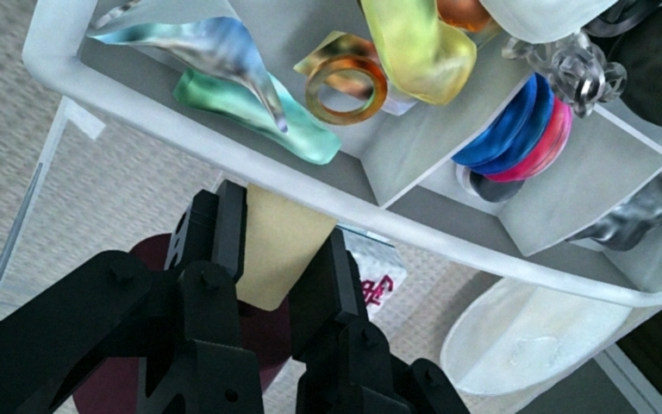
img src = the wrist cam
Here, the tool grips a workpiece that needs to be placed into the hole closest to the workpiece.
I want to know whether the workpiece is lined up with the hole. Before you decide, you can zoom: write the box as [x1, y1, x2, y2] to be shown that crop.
[80, 160, 320, 400]
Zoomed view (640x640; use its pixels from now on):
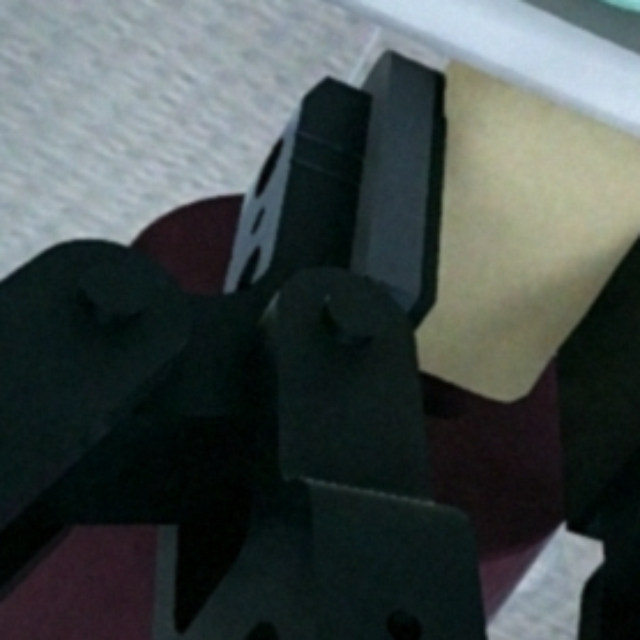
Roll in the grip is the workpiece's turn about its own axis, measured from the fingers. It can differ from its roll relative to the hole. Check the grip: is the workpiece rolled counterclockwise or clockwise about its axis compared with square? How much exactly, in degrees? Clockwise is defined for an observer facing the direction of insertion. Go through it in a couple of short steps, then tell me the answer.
Across its leading end, its midline runs from (320, 296) to (520, 372)
Square in the fingers, that would run from (320, 298) to (520, 370)
So it's rolled about 2° clockwise
So: 2° clockwise
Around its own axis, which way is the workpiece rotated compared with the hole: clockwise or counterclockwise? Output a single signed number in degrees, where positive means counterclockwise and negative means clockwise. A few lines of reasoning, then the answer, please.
Across its leading end, its midline runs from (320, 296) to (520, 372)
Matched to the hole, that would run from (320, 308) to (518, 361)
So it's rolled about 9° clockwise
So: -9
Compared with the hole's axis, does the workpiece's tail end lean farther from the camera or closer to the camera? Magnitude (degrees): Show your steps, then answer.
Leading end at (423, 335)
30 mm back along its center line: (553, 135)
If it were straight, that would be at (549, 132)
The difference has a component of 0.9 px closer to the camera
At about 4.05 px/mm, that's 0.9 / 4.05 = 0.2 mm
Its tail end leans asin(0.2 / 30) = 0° that way
So: 0°
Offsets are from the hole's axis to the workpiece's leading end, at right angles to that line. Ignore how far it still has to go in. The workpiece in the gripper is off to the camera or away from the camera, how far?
To the camera, 9.9 mm.
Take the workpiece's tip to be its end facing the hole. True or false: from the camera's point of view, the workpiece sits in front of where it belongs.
True
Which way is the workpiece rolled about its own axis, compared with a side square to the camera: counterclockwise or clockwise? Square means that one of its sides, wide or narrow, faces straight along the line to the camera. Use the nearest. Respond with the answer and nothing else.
Counterclockwise
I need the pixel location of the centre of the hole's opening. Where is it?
(367, 357)
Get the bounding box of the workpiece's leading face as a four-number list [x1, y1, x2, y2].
[320, 265, 521, 406]
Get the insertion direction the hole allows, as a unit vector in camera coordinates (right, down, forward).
[-0.51, 0.77, 0.38]
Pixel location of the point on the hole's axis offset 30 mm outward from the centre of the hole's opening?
(480, 171)
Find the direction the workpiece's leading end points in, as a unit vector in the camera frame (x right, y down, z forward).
[-0.52, 0.76, 0.39]
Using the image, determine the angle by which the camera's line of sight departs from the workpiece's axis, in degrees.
55
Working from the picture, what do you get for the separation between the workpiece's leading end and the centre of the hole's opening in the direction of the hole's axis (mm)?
13.5
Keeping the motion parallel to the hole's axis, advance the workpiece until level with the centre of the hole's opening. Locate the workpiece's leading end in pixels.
(371, 418)
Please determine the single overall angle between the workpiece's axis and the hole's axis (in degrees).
1
